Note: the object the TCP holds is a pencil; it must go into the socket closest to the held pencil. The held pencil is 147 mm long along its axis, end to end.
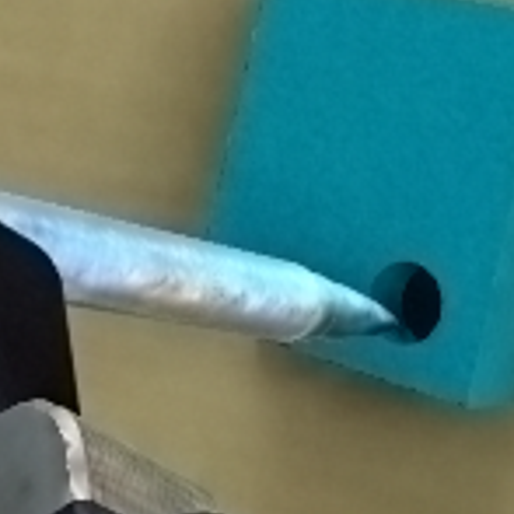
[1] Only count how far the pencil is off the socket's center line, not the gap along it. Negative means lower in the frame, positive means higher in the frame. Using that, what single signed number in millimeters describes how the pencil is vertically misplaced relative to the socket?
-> -2.8 mm
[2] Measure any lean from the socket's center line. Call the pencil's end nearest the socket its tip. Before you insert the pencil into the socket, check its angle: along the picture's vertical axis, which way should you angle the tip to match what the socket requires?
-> Up
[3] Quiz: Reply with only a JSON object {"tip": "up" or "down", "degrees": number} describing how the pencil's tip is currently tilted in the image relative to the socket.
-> {"tip": "down", "degrees": 5}
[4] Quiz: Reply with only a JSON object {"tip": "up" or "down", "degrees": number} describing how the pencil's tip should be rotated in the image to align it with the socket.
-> {"tip": "up", "degrees": 5}
